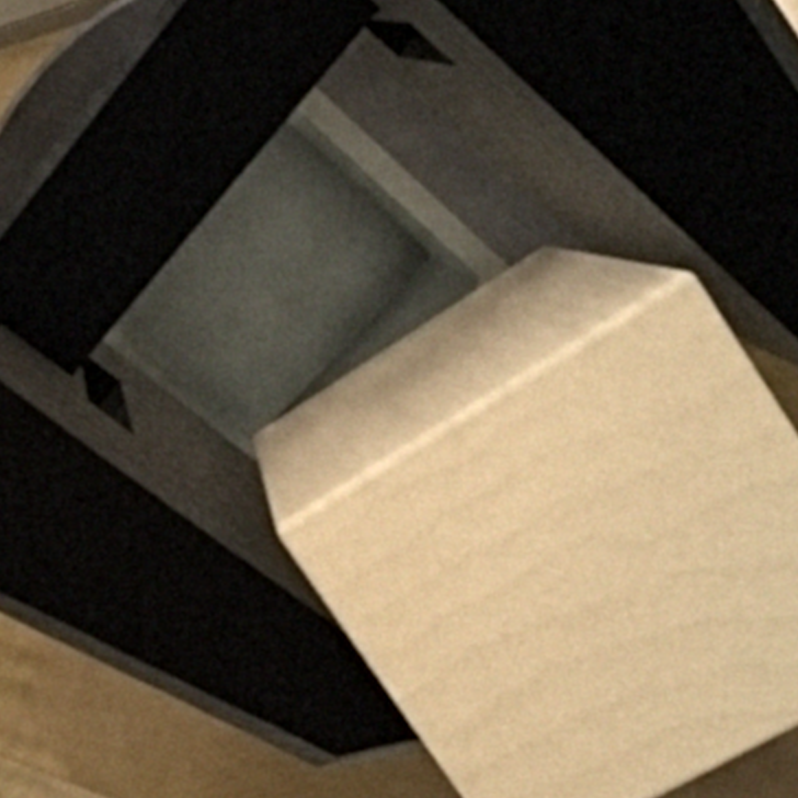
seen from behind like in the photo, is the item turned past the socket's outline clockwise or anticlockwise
clockwise
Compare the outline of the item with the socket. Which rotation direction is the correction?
Counterclockwise
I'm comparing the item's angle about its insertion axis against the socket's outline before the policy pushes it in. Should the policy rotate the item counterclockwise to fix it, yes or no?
Yes.
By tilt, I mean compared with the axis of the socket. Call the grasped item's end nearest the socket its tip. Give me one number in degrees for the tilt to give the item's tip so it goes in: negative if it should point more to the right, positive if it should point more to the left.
+6°
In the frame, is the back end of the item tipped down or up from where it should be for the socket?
up
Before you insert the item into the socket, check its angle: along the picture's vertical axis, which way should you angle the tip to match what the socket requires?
Up
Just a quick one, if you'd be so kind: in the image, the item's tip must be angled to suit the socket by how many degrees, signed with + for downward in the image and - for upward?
-5°
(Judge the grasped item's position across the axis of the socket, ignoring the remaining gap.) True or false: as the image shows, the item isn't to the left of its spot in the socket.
True
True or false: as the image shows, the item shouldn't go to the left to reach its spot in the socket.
False
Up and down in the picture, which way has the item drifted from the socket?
Down
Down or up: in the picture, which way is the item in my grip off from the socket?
down
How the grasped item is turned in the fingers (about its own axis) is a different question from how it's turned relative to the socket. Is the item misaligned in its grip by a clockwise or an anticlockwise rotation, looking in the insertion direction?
Clockwise
